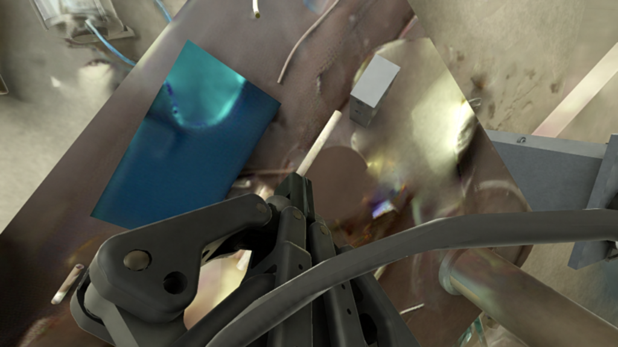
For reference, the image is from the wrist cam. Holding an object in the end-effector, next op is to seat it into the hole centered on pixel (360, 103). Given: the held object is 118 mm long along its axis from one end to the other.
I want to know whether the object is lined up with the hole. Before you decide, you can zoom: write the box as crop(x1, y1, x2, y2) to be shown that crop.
crop(290, 60, 400, 170)
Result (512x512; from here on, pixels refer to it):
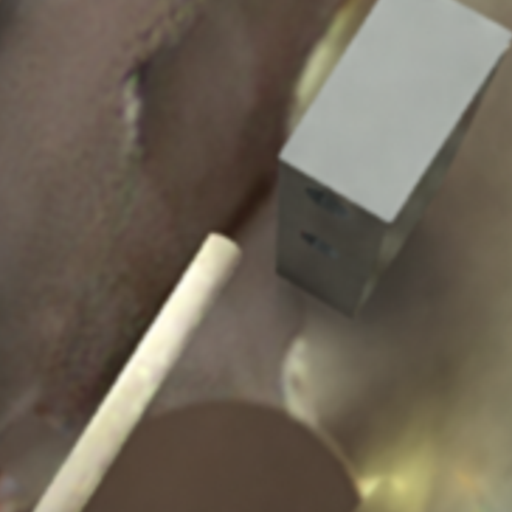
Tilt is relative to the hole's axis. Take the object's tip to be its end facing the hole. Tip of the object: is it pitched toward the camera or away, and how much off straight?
Away, 9°
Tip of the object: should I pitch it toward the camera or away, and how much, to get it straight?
Toward, 9°
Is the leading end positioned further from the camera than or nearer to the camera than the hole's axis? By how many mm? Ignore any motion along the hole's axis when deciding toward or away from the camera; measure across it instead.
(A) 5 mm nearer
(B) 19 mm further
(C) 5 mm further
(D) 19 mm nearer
A
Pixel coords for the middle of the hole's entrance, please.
(327, 202)
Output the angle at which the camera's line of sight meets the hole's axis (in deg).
75°
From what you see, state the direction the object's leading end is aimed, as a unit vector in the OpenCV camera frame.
[0.53, -0.84, 0.07]
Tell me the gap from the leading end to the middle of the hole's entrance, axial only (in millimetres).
14 mm
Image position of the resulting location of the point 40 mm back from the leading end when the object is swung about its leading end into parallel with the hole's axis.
(73, 483)
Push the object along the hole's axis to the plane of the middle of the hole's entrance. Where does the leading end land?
(281, 160)
